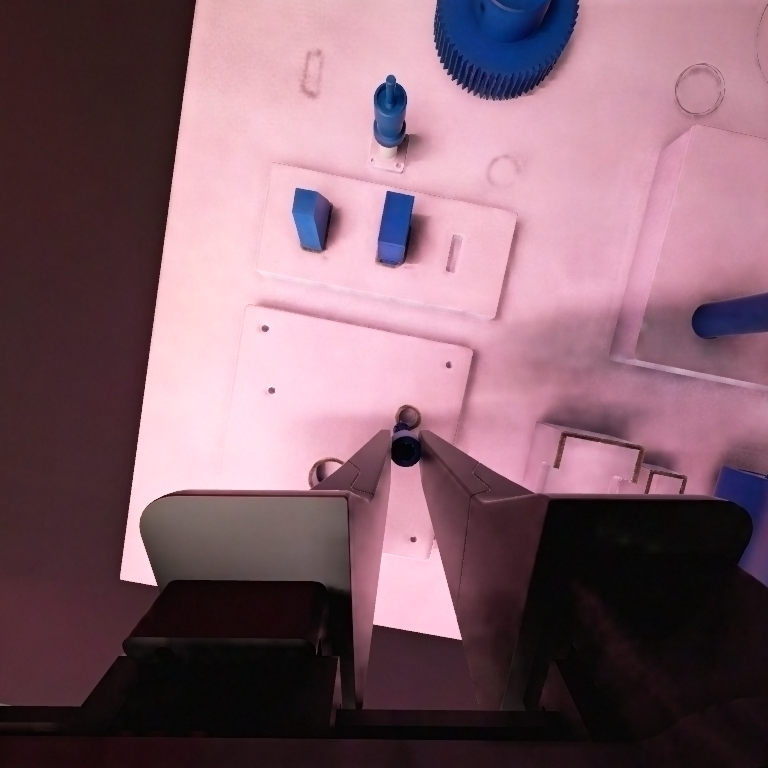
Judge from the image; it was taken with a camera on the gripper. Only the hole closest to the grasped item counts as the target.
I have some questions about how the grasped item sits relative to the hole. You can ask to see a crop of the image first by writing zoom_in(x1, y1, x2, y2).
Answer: zoom_in(360, 390, 460, 490)
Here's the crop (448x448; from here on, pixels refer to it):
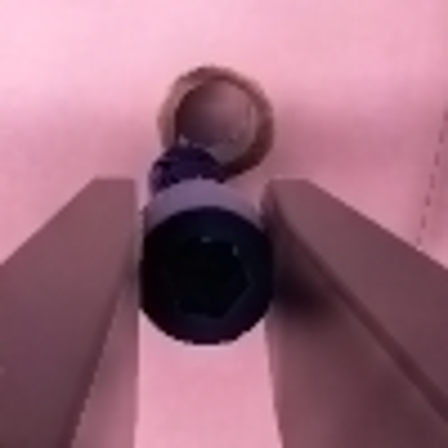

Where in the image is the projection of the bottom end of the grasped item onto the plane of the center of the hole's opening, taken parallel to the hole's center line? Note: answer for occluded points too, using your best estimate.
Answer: (184, 175)

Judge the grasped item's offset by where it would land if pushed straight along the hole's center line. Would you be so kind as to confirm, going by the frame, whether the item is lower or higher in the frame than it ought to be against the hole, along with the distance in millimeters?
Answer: Lower, 5.8 mm

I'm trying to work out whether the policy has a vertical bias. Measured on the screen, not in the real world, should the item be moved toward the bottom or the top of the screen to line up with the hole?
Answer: Top

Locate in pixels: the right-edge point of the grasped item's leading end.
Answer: (223, 179)

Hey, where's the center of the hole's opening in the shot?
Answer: (216, 123)

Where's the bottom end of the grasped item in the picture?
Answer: (185, 179)

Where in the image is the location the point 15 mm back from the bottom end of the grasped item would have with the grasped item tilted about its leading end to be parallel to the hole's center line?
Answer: (196, 217)

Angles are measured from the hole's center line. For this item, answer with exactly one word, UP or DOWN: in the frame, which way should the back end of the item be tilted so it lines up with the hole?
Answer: UP

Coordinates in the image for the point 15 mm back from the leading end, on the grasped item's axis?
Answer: (194, 226)
